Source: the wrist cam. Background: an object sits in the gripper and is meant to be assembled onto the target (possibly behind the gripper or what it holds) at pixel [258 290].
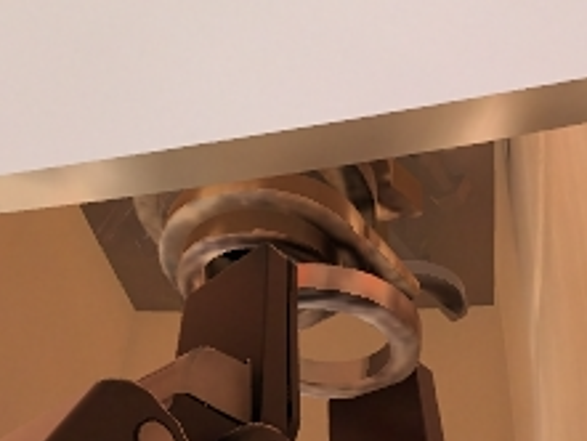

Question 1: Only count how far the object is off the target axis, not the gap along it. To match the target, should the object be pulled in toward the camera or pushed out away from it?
Pushed out
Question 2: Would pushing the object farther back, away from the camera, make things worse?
No
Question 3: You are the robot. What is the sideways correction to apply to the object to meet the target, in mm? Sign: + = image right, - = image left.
-14.0 mm
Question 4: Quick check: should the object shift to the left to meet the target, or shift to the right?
It should shift to the left.
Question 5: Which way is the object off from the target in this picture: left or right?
right
